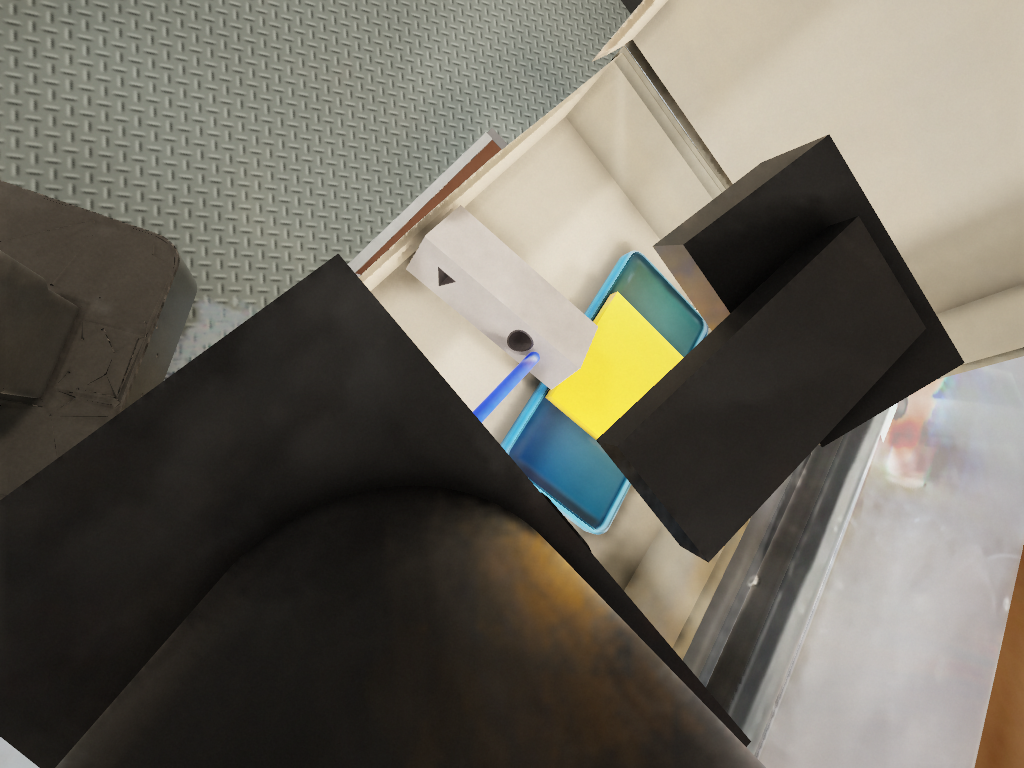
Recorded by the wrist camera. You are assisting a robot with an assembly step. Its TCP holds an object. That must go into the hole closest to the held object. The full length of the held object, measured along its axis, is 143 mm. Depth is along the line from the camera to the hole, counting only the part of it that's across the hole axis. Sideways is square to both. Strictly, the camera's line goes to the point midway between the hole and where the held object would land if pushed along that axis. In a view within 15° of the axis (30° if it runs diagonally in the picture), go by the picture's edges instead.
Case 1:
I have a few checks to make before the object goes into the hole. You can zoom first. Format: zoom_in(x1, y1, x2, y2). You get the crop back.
zoom_in(480, 310, 580, 410)
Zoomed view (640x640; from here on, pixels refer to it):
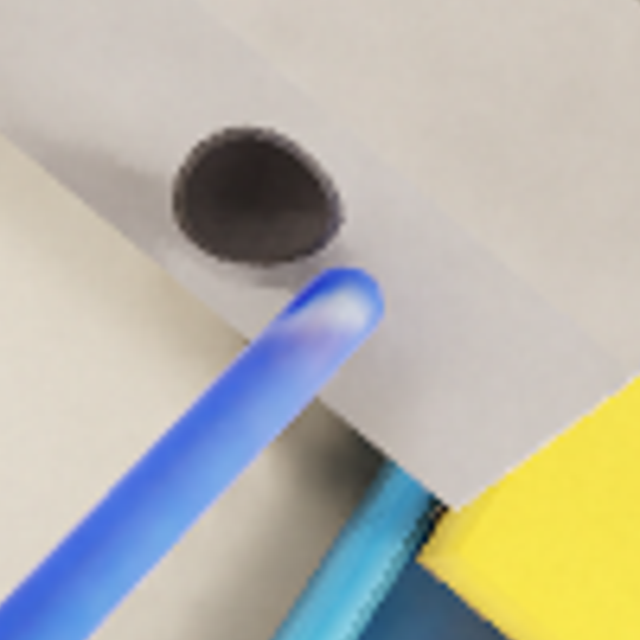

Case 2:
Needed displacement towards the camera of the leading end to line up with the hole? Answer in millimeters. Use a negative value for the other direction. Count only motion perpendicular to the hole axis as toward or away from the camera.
2

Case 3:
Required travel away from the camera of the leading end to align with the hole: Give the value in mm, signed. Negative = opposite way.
-2

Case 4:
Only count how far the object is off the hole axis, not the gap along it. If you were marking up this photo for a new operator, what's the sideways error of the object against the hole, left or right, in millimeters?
Right, 10 mm

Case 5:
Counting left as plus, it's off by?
-10 mm

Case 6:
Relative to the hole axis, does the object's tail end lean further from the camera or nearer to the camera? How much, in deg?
Further, 5 degrees

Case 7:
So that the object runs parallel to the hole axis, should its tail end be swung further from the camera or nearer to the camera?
Nearer

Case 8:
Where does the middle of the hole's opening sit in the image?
(253, 203)

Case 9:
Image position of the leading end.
(356, 287)

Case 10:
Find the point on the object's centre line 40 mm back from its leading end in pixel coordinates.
(45, 618)

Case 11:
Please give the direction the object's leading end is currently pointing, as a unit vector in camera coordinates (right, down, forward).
[0.54, -0.58, 0.61]

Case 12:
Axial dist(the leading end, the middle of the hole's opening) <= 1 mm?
Yes

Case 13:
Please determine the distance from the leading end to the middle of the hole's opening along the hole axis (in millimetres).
0 mm

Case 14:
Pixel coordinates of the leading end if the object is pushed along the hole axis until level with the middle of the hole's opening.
(358, 283)
